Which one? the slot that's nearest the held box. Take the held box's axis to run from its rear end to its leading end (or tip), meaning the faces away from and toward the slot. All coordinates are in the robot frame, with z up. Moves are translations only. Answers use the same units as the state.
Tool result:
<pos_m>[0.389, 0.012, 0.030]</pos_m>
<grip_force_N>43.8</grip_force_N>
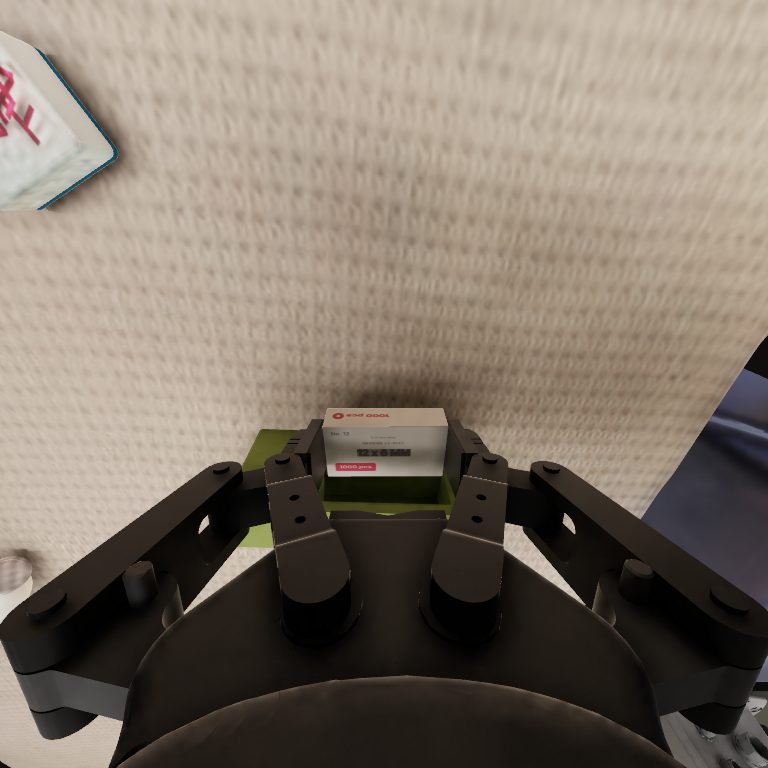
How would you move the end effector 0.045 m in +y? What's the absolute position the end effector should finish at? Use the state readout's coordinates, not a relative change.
[0.389, 0.057, 0.030]
